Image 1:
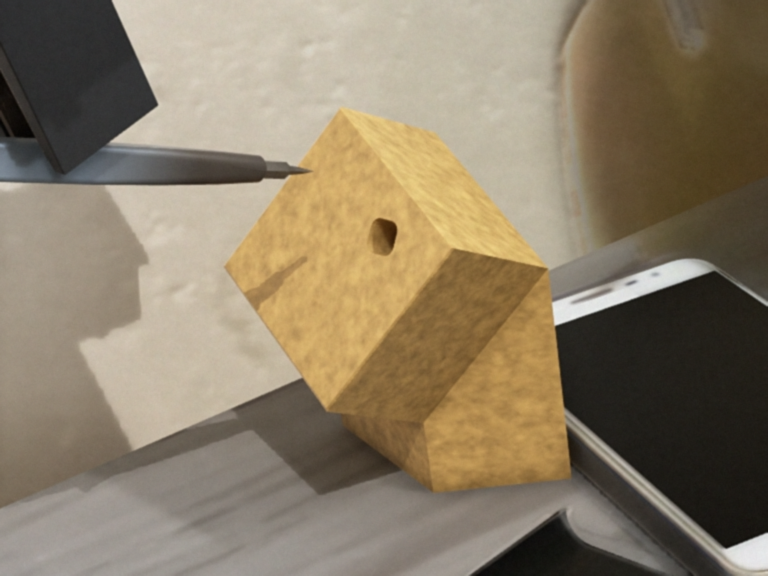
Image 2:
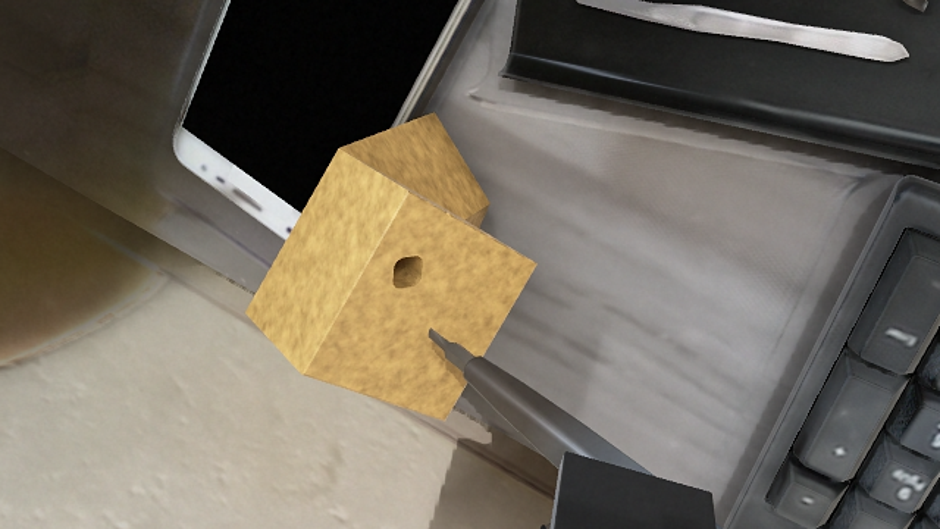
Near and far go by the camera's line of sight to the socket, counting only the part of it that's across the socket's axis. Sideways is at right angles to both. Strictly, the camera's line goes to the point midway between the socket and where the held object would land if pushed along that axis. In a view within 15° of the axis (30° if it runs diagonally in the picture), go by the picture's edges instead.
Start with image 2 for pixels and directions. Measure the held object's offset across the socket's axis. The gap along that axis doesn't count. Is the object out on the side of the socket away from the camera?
No
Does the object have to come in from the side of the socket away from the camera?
No
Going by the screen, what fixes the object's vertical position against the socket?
Bring it higher
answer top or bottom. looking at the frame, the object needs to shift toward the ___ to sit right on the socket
top
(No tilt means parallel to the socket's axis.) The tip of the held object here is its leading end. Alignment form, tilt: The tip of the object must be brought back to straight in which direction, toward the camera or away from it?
The tip must be brought back 12° away from the camera.
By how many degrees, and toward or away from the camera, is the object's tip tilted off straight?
12 degrees, toward the camera.
